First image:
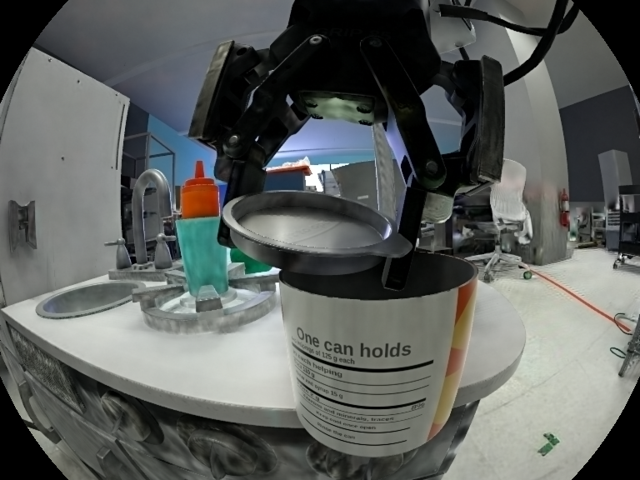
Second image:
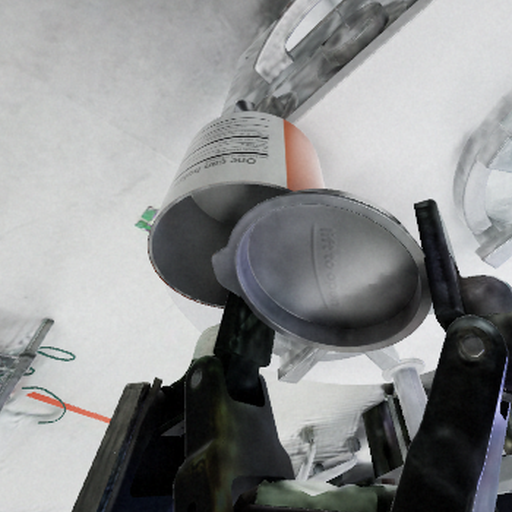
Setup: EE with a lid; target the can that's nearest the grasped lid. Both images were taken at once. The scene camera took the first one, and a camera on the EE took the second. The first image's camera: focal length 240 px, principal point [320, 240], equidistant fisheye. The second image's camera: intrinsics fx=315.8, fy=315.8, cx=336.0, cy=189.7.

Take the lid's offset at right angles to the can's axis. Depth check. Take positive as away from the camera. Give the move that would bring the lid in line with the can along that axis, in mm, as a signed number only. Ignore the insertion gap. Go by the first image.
-15.0
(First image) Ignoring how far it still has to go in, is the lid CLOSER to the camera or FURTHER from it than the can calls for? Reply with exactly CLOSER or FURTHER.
FURTHER
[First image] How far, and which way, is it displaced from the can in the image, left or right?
23.3 mm left
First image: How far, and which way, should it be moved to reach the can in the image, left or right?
23.3 mm right
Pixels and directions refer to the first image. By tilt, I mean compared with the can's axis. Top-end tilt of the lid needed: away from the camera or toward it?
The top end needs tilting 18° away from the camera.
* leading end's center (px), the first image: [310, 231]
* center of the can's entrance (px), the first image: [378, 267]
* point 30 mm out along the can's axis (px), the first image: [373, 173]
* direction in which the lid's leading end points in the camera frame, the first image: [-0.13, 0.90, 0.41]
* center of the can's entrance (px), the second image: [248, 254]
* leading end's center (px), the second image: [329, 267]
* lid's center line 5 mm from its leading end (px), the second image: [326, 278]
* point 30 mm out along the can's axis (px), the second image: [241, 334]
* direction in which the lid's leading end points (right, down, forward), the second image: [0.19, -0.48, 0.86]
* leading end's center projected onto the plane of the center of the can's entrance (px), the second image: [325, 242]
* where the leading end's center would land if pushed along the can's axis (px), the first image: [312, 261]
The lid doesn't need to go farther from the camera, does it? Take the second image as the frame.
Yes, it does.
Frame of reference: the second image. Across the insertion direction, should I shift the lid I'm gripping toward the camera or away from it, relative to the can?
I should shift it away from the camera.
